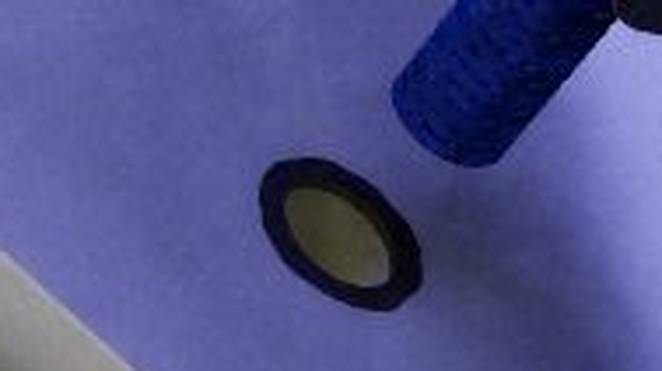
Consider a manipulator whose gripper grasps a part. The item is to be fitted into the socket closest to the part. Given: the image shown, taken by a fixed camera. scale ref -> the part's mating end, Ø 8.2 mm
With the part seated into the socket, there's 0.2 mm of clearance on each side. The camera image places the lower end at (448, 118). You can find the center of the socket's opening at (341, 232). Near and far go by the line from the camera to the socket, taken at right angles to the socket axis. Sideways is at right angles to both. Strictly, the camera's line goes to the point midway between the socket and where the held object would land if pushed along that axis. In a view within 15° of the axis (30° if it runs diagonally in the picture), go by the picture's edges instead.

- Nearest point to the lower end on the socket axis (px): (452, 103)
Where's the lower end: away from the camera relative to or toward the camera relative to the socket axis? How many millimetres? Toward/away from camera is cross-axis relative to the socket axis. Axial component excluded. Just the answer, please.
Toward, 1.6 mm
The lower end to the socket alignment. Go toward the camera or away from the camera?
Away
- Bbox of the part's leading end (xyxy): [391, 66, 504, 171]
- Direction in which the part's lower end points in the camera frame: [-0.54, 0.48, 0.70]
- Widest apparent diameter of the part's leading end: 132 px
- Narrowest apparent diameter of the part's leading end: 77 px
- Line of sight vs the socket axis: 54 degrees
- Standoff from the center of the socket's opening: 13.4 mm
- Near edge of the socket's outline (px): (314, 263)
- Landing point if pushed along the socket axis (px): (336, 248)
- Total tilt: 3 degrees
